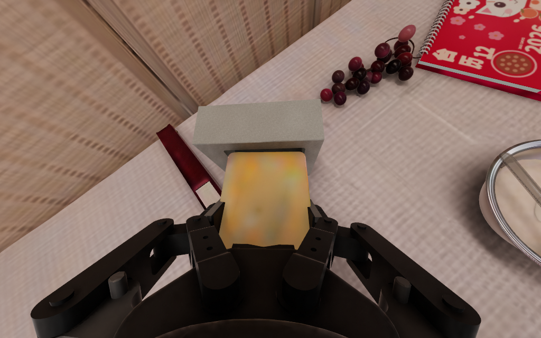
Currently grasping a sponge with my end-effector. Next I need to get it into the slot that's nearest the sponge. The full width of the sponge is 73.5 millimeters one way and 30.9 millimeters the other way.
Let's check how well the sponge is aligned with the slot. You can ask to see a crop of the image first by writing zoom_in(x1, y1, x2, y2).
zoom_in(140, 110, 310, 280)
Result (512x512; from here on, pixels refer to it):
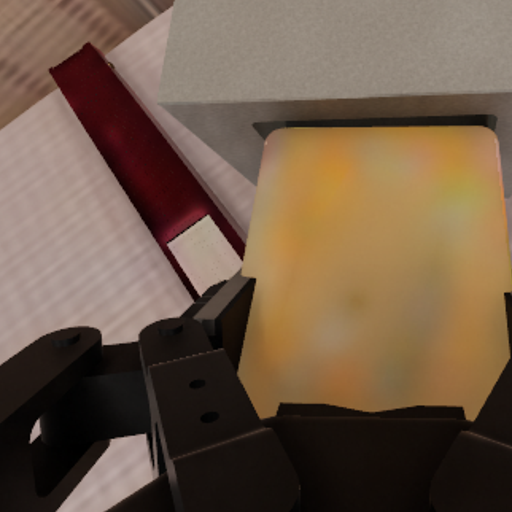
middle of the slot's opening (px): (377, 140)
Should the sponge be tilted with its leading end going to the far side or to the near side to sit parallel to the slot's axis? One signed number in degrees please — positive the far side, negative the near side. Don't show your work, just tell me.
-12
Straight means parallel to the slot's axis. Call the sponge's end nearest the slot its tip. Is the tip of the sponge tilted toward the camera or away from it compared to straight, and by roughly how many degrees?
Away from the camera, 12°
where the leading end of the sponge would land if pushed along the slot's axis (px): (383, 141)
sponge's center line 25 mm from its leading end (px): (380, 216)
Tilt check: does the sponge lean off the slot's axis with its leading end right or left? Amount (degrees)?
right, 1°
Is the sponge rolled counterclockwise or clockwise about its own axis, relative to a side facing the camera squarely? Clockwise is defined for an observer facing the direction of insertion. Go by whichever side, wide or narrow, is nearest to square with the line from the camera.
counterclockwise
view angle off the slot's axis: 67°
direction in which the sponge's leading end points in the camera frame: [0.02, -0.86, 0.51]
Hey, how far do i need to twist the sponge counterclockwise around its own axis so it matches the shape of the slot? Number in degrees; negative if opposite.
3
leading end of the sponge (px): (383, 150)
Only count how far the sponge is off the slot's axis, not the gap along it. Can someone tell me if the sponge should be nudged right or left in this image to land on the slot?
It should be nudged left.
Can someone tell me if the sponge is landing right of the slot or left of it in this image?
It's landing right of it.
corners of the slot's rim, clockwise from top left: (248, 122), (498, 113), (489, 155), (282, 160)
